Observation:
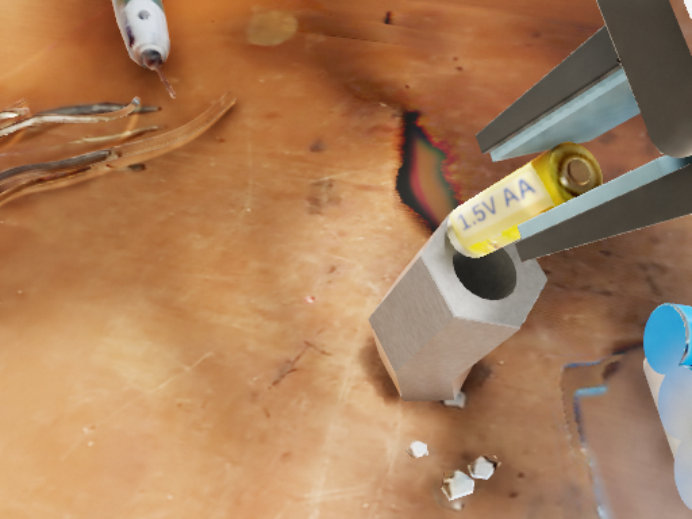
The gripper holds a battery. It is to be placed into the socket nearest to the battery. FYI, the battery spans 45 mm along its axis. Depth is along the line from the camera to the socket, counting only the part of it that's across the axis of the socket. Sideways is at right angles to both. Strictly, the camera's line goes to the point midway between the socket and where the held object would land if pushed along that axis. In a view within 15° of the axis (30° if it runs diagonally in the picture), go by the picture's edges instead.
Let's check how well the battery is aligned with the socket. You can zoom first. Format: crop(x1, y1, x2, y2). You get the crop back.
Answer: crop(300, 50, 600, 350)
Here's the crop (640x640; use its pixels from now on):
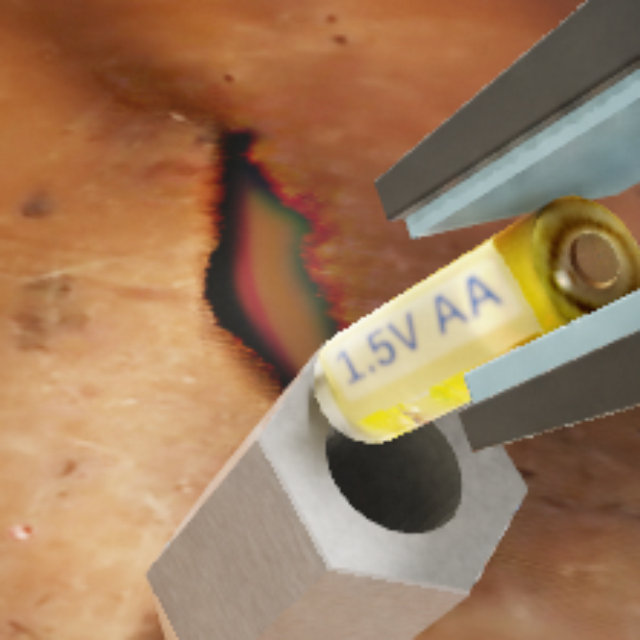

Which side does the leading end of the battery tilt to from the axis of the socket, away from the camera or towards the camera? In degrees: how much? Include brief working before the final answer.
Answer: If it were straight, the battery would be seen about 39° from end-on
It's seen about 34° from end-on
Its tail end leans 39 - 34 = 5° towards the camera, so its leading end points away from the camera
So: 5° away

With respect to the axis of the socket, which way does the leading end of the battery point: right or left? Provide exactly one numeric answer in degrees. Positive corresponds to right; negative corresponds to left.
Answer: -11

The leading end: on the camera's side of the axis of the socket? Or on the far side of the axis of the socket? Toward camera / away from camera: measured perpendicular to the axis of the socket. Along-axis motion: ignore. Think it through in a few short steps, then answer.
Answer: Leading end at (363, 387), socket at (397, 463)
Gap along the axis ≈ 4.4 mm
Pushed straight in, it lands at (348, 404)
Its miss has a component of 10.2 px away from the camera
Scale that way ≈ 6.47 px/mm
Offset = 10.2 / 6.47 = 1.6 mm
So: far side

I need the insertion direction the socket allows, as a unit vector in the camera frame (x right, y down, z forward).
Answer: [-0.29, 0.44, 0.85]

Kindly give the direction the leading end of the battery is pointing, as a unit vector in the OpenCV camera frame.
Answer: [-0.36, 0.25, 0.90]

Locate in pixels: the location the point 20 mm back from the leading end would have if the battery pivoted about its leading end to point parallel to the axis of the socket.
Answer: (439, 302)

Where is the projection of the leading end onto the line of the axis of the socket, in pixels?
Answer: (413, 447)

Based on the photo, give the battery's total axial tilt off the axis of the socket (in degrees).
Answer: 12
